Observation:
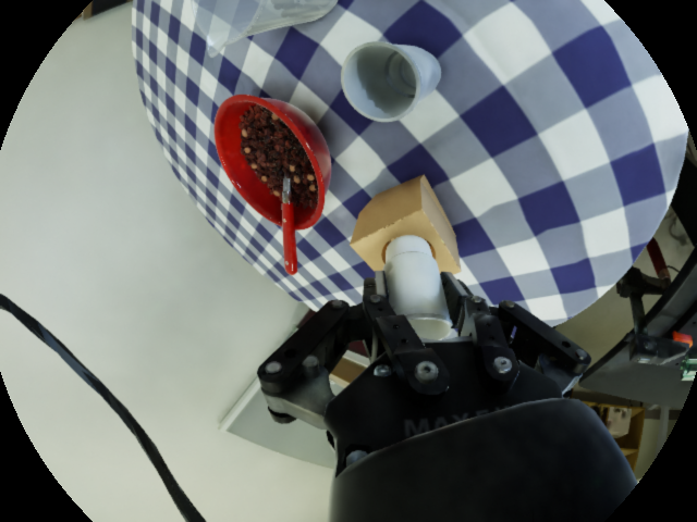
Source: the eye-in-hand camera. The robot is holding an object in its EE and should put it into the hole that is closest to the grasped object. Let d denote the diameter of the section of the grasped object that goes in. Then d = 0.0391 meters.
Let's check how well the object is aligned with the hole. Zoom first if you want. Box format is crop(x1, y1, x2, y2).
crop(300, 120, 490, 310)
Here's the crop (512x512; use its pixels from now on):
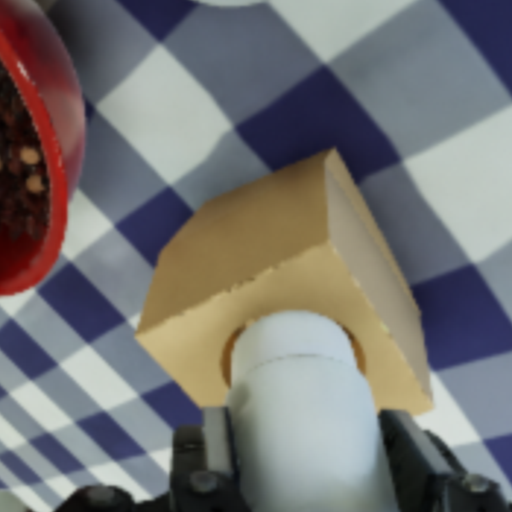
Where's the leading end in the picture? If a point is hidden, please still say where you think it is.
(290, 344)
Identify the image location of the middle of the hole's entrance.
(293, 368)
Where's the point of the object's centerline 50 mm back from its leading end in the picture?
(307, 502)
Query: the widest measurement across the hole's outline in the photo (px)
146 px
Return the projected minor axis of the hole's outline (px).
109 px
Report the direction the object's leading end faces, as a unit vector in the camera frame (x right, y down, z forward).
[0.06, -0.78, 0.63]
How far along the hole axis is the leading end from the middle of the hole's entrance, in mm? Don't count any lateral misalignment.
6.5 mm
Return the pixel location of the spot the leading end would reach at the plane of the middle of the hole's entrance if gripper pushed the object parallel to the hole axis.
(290, 329)
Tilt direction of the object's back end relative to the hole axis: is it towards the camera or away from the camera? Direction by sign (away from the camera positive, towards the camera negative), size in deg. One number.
8
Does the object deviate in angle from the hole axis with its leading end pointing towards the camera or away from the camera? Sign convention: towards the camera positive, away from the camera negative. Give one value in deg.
8
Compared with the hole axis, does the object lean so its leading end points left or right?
Left
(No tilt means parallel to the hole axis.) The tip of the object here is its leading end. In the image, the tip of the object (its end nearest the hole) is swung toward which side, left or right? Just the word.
left
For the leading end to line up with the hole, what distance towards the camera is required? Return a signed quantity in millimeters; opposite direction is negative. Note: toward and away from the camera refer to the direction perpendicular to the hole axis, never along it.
-15.1
